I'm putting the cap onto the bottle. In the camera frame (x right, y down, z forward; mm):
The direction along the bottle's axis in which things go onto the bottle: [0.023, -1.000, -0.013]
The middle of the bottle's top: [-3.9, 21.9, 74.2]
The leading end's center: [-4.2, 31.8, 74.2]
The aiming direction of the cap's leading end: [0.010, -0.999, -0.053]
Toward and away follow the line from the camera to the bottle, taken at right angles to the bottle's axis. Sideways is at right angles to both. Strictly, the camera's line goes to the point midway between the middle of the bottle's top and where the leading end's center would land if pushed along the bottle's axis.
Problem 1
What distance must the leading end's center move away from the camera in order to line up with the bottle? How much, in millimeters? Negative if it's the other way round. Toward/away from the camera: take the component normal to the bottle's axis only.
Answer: 0.1

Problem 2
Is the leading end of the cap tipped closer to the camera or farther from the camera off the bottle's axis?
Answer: Closer

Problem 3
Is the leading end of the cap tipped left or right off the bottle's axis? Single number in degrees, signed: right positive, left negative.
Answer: -1
